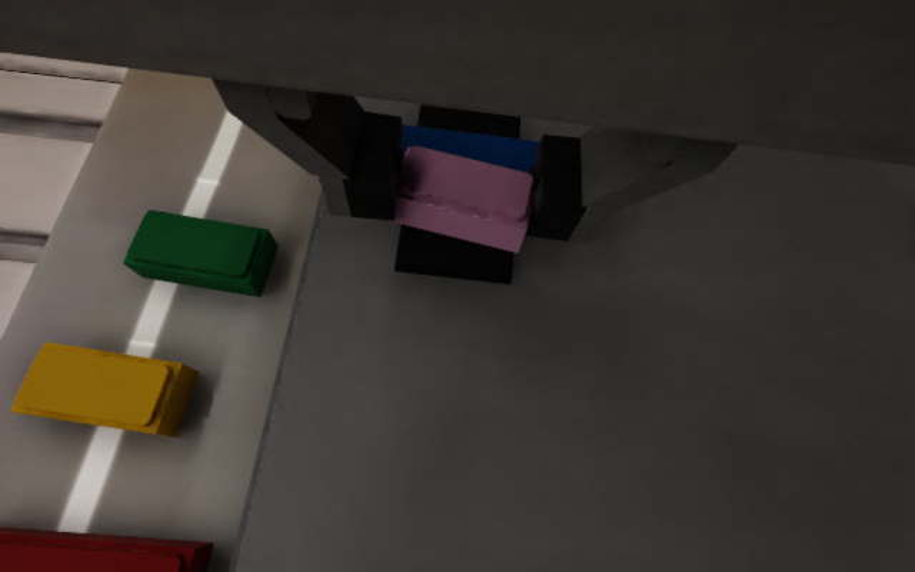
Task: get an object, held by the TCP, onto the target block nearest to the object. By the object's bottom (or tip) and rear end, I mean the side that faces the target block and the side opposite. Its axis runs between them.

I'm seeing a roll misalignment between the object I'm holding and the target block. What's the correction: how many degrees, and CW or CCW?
9° CCW
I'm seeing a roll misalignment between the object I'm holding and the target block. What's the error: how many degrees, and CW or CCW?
9° CW
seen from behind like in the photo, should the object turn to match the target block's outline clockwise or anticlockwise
anticlockwise
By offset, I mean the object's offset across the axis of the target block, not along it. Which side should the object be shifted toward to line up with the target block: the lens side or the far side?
the far side
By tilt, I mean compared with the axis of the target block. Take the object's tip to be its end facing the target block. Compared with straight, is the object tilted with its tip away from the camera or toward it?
It's tilted with its tip toward the camera.
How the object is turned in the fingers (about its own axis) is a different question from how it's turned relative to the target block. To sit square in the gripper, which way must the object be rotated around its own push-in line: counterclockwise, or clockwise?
It must be rotated counterclockwise, by 10 degrees.
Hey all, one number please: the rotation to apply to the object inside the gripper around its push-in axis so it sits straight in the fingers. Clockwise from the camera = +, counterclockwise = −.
-10°
